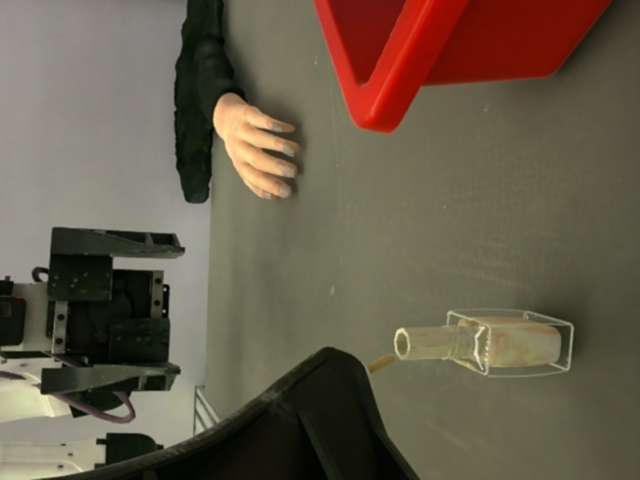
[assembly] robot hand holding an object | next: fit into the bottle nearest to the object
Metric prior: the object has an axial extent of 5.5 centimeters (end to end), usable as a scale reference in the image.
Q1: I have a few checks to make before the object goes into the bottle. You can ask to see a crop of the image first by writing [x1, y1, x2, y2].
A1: [330, 320, 430, 420]
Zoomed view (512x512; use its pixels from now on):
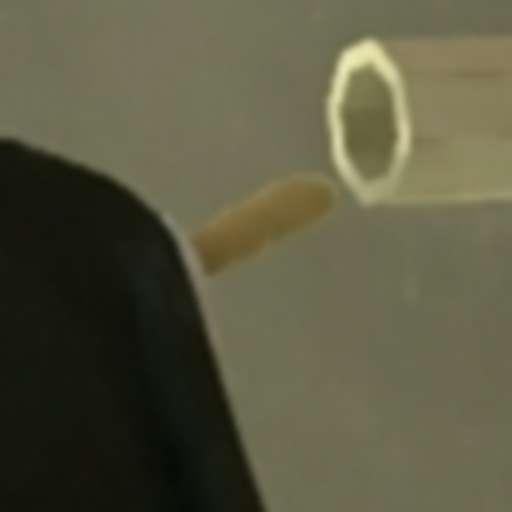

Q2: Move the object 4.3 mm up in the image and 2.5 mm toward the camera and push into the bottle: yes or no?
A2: No. Swing the object's back end 13° up in the image and 32° away from the camera, pivoting on its leading end. Then make that move, and guide it straight in.
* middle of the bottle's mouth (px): (368, 122)
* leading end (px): (322, 189)
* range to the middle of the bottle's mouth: 19.8 cm
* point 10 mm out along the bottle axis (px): (236, 127)
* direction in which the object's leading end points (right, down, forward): [0.58, -0.09, 0.81]
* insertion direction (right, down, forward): [0.93, 0.04, 0.35]
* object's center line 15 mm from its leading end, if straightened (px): (120, 198)
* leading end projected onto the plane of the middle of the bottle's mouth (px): (355, 188)
